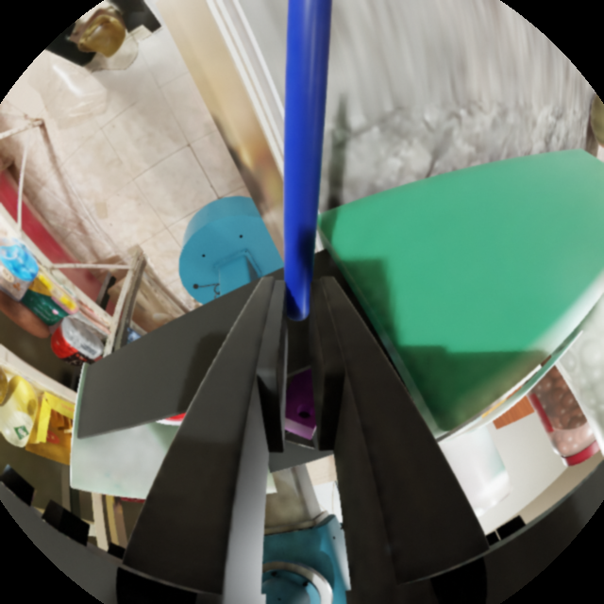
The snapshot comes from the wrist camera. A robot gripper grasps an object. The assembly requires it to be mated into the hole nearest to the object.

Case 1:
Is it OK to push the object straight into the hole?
Not yet. Move the object 7.1 mm right and 3.0 mm farther from the camera. Then guide it straight in.
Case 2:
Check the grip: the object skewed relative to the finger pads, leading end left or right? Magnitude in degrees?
1 degree left
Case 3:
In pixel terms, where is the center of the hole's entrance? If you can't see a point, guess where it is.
x=304, y=410
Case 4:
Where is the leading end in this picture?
x=297, y=314
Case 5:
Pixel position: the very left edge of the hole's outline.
x=297, y=410
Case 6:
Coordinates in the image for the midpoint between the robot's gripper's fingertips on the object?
x=298, y=313
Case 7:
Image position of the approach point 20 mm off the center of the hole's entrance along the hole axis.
x=306, y=400
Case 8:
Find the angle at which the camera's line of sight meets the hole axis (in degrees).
19
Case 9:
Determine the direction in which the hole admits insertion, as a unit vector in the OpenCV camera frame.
[-0.04, 0.69, 0.72]
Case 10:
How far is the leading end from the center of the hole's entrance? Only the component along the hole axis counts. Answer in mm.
102.8 mm
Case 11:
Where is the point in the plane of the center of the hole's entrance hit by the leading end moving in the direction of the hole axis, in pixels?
x=293, y=414
